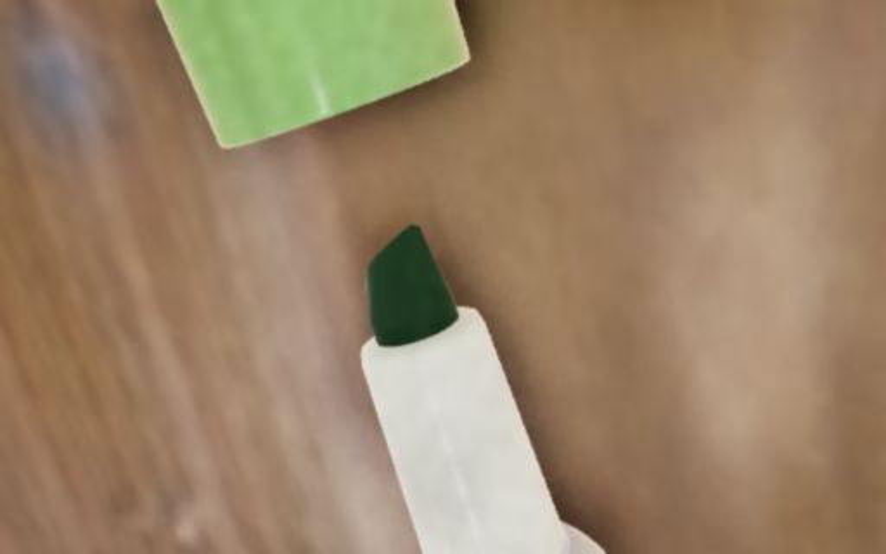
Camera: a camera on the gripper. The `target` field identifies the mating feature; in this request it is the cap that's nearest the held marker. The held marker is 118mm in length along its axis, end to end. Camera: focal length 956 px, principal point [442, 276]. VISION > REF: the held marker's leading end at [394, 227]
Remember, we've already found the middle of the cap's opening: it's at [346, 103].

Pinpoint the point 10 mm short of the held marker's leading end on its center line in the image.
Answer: [447, 378]
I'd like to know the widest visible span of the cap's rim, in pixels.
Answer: 228
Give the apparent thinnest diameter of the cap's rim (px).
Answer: 10
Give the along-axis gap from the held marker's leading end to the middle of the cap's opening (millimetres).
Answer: 7.7
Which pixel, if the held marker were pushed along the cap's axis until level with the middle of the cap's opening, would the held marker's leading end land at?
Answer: [349, 104]
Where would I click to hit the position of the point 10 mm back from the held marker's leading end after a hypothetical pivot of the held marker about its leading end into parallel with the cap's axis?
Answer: [449, 377]
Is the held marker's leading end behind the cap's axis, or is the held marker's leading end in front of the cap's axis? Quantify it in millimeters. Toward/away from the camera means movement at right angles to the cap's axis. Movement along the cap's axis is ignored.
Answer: Hard to tell from this view: probably between 5.0 mm in front and 5.0 mm behind. A closer look or another angle would help.
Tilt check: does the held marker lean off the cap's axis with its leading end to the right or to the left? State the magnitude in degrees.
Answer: 0.8° right
